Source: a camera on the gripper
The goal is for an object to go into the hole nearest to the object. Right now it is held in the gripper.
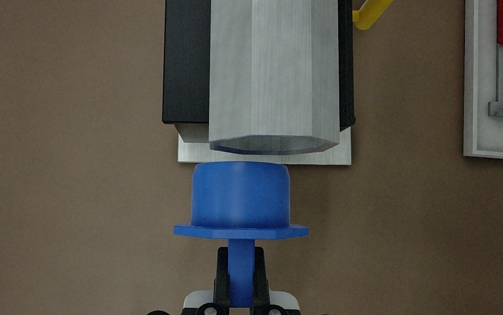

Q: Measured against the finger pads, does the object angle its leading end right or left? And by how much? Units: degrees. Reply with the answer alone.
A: Left, 2°
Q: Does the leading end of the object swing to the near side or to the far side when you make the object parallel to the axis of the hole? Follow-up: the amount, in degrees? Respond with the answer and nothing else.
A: Near side, 1°
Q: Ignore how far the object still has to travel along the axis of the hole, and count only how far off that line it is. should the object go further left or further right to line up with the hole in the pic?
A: further right
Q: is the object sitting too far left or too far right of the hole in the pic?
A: too far left
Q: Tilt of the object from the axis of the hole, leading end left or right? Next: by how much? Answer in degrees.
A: 0°
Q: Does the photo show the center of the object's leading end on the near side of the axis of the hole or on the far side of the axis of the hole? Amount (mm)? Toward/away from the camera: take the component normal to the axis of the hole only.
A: Hard to tell from this view: somewhere between 4.0 mm to the far side and 17.0 mm to the far side. I'd look again from closer, or from another side.
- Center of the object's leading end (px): x=241, y=166
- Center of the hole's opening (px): x=270, y=147
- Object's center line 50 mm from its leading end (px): x=239, y=268
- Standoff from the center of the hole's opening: 8.4 mm
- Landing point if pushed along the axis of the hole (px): x=241, y=150
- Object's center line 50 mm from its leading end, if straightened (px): x=240, y=268
